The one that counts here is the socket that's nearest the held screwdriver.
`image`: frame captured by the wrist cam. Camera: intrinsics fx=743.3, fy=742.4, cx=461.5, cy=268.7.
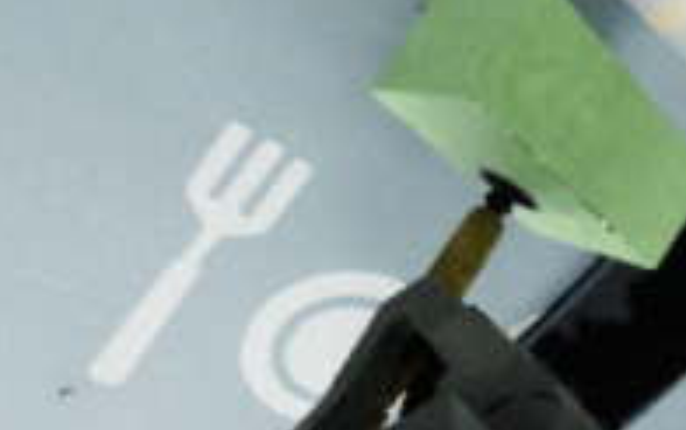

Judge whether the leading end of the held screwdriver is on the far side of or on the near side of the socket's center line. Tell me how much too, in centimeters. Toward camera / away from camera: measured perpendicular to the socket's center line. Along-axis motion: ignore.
Hard to tell from this view: probably between 0.20 cm to the far side and 1.90 cm to the far side. A closer look or another angle would help.
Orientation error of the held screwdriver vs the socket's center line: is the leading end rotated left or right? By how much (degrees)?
left, 1°
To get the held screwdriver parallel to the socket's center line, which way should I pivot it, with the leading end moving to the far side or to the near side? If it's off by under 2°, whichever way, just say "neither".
near side
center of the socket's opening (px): (508, 190)
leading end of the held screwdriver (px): (500, 199)
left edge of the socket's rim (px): (480, 171)
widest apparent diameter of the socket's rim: 65 px
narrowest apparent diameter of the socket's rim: 15 px
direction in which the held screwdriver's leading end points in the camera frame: [0.49, -0.75, 0.45]
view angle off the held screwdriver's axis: 57°
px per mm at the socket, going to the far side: 0.9
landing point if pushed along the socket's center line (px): (503, 196)
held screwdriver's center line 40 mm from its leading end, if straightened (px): (413, 330)
